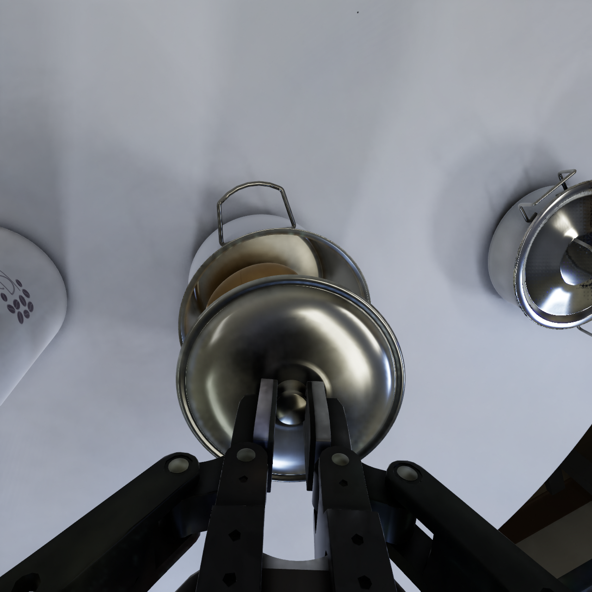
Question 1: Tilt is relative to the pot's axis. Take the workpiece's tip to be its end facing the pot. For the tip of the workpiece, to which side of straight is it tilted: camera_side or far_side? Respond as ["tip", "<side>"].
["tip", "far_side"]
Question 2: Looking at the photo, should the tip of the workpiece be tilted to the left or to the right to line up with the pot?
To the left.
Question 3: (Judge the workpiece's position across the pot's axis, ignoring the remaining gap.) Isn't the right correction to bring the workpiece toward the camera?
Yes
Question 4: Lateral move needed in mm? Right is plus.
5.9 mm
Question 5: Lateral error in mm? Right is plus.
-5.9 mm
